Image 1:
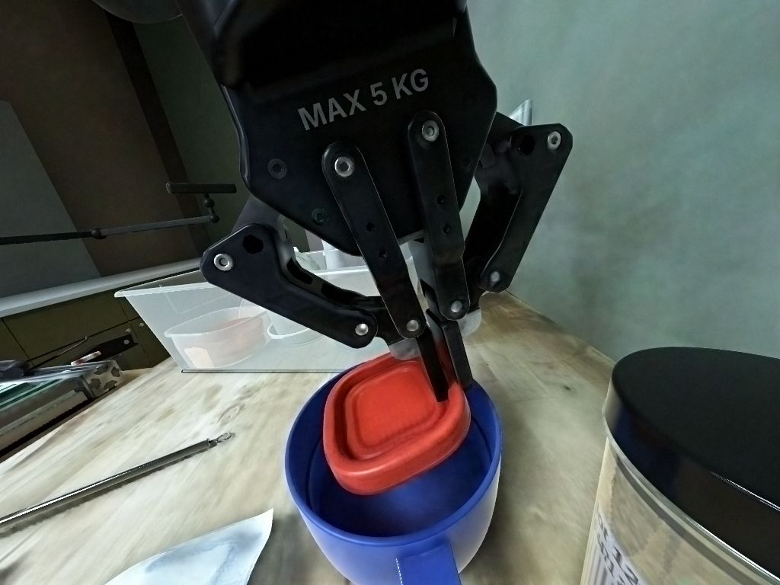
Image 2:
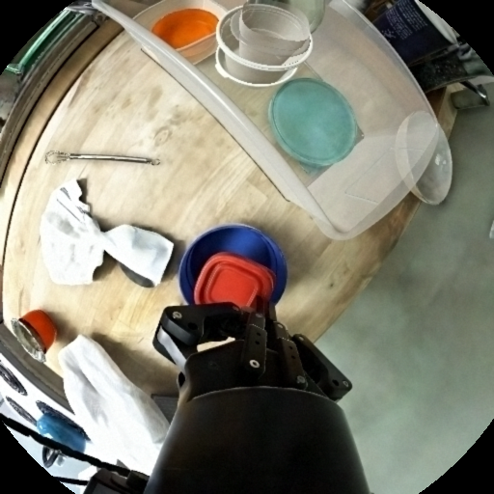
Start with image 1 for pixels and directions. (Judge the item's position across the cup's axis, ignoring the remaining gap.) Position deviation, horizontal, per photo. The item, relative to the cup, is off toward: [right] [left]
Right

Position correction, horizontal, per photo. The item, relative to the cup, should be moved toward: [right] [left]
Left

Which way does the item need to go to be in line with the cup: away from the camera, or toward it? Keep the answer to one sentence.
It needs to go away from the camera.

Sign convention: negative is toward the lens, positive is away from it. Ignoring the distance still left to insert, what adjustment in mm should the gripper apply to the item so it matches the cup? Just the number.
4.2

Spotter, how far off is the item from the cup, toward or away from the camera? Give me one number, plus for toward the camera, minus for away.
+4.2 mm

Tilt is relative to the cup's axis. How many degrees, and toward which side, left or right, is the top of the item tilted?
11.7 degrees, left

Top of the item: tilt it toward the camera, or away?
Away

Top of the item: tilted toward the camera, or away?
Toward

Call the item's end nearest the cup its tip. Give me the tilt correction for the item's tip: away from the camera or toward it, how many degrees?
Toward the camera, 2.3°
